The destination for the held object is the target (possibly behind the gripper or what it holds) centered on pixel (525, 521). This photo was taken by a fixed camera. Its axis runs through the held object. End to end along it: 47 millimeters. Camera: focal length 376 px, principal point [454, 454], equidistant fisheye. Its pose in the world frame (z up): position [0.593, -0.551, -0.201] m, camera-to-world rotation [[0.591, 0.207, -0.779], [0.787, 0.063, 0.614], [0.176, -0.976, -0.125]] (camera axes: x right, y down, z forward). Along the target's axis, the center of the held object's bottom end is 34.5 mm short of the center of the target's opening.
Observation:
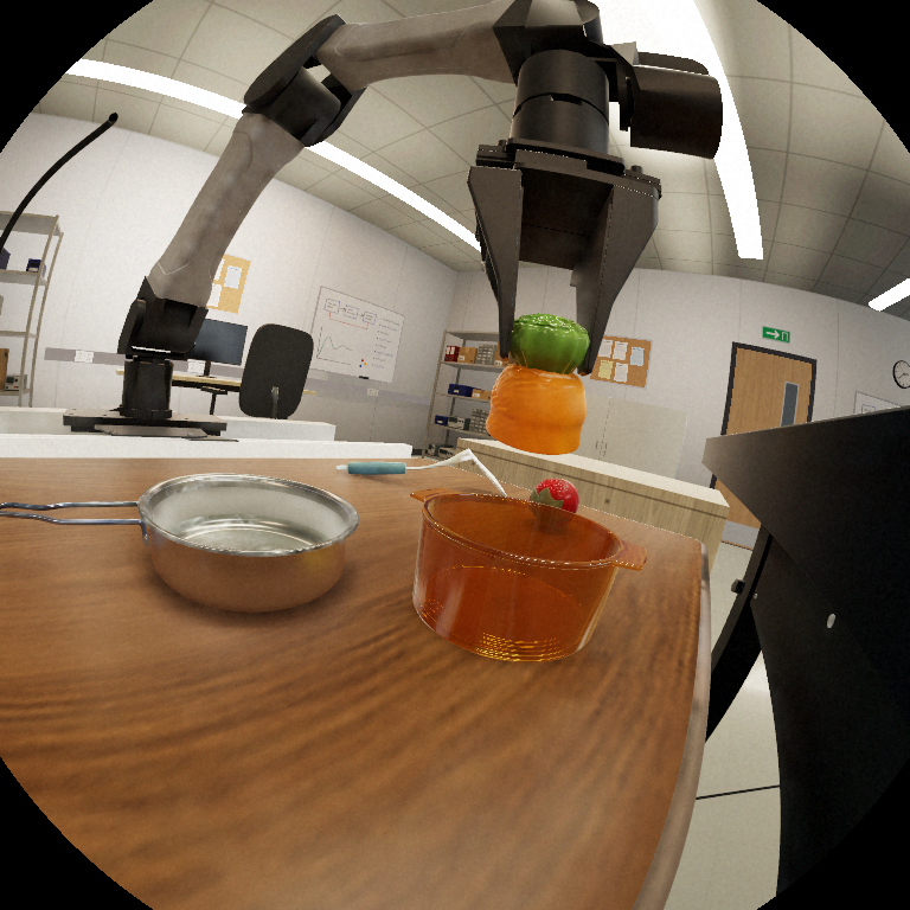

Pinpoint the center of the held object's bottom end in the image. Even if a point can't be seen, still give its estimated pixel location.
[532, 434]

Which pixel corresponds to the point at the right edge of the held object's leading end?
[579, 445]

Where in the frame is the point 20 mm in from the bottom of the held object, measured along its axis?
[542, 386]

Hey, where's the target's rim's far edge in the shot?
[528, 501]

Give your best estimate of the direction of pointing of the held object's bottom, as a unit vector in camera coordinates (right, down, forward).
[-0.11, 0.89, 0.44]

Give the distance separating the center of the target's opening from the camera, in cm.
15.3 cm

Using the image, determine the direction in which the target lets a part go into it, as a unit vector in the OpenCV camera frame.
[-0.18, 0.98, 0.13]

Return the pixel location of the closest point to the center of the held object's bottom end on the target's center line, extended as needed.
[543, 437]

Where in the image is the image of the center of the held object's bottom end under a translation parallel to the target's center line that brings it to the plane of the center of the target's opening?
[514, 519]

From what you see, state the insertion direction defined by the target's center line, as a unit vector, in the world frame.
[0.00, 0.00, -1.00]

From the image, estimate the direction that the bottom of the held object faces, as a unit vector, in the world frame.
[-0.23, 0.24, -0.94]

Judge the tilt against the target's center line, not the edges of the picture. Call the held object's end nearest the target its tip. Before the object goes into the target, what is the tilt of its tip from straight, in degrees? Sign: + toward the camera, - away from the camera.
-19.3°

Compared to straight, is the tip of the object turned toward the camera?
No
